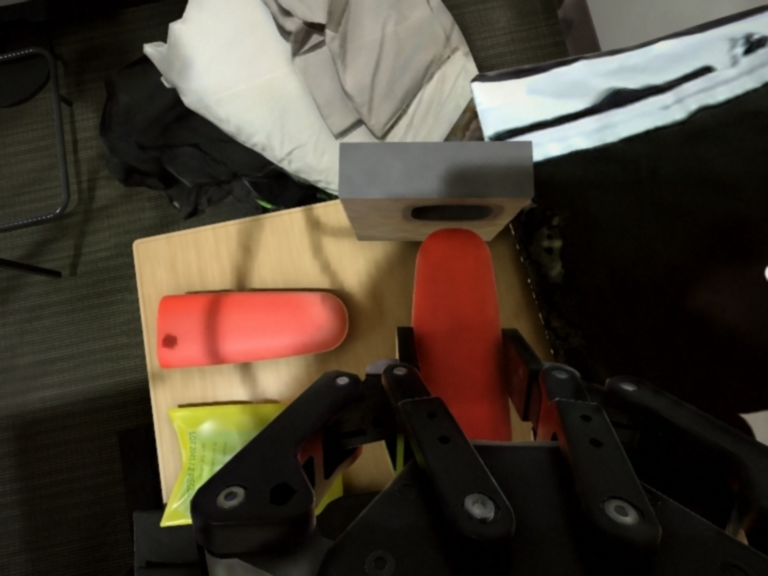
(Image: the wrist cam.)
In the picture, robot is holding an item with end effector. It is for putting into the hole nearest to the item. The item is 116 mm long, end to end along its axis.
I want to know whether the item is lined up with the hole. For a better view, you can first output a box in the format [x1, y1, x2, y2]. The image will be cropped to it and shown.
[310, 140, 670, 500]
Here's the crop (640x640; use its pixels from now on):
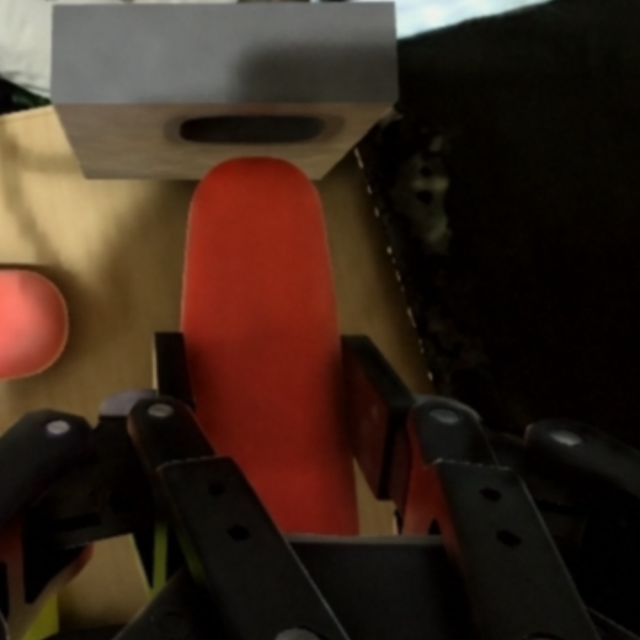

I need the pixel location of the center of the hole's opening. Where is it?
(251, 130)

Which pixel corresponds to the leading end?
(252, 163)

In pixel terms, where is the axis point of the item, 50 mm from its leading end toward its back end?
(258, 349)

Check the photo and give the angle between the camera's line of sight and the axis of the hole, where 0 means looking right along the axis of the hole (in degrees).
72 deg

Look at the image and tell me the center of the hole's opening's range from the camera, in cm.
18.6 cm

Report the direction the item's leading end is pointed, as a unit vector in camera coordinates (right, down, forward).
[0.01, -0.97, 0.25]

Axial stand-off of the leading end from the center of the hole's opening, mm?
8.7 mm

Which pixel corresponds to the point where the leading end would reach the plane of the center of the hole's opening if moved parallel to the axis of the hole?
(251, 132)

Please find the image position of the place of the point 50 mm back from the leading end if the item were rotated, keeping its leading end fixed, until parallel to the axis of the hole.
(254, 351)

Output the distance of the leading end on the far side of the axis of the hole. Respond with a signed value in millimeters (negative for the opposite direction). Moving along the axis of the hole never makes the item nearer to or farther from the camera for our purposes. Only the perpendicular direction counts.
+1.7

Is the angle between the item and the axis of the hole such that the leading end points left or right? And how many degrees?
Left, 1 deg

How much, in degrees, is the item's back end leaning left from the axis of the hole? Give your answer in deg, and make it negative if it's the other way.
-1

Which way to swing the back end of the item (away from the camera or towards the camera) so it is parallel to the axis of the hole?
Away

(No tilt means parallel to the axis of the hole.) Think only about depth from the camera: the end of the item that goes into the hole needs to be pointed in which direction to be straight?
Toward the camera
